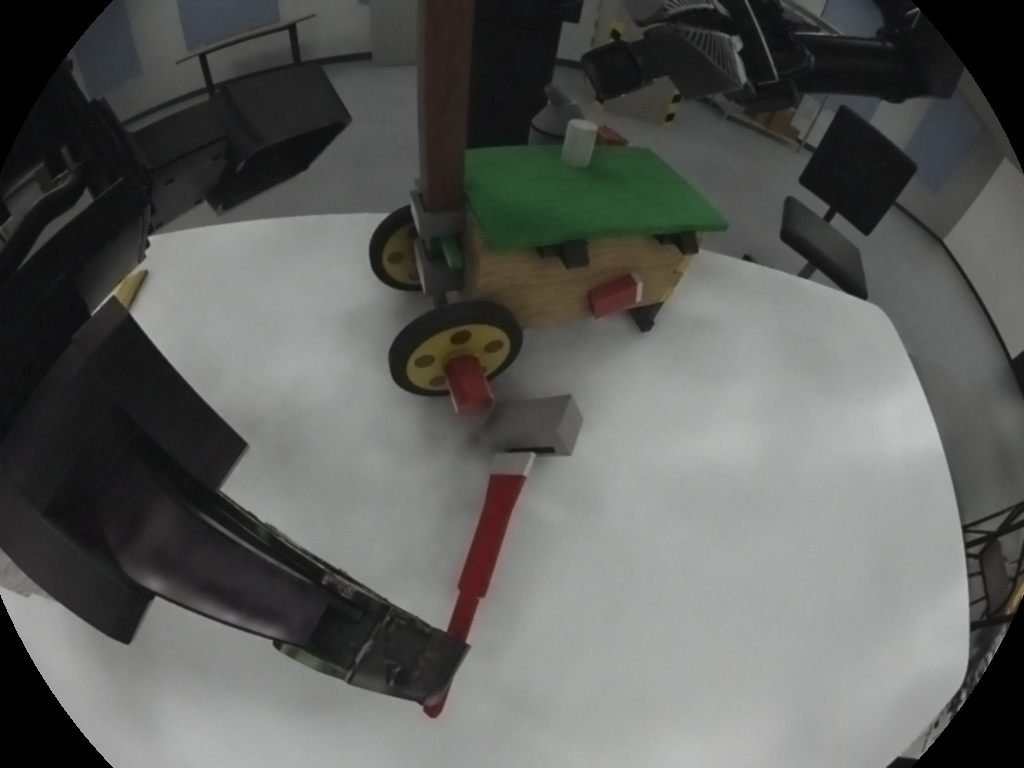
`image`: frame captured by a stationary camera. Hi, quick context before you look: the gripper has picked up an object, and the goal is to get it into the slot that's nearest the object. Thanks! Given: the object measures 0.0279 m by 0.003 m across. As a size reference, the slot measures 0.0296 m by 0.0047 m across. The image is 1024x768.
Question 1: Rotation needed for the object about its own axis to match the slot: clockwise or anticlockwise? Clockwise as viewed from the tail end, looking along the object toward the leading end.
clockwise
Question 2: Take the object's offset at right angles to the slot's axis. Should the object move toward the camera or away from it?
away
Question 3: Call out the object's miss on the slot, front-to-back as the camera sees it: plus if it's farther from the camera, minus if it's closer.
-2.7 mm
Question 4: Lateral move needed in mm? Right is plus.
6.5 mm
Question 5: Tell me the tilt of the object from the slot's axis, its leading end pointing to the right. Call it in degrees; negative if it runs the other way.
-7
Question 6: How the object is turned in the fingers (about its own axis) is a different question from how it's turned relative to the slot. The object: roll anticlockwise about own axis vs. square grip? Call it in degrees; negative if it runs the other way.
+8
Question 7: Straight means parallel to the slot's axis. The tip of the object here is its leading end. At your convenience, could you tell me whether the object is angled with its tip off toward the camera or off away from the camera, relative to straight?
Toward
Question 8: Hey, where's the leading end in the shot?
(514, 453)
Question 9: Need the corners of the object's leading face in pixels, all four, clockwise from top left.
(494, 453), (532, 451), (536, 454), (498, 455)
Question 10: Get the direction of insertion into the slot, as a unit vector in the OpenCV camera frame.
[0.35, -0.64, 0.68]
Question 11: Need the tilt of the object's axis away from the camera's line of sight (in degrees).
72°
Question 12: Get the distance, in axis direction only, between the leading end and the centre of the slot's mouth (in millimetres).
7.4 mm
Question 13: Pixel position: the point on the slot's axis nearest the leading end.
(525, 461)
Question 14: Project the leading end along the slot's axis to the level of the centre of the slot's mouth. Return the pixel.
(519, 443)
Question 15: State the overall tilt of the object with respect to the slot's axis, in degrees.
17°
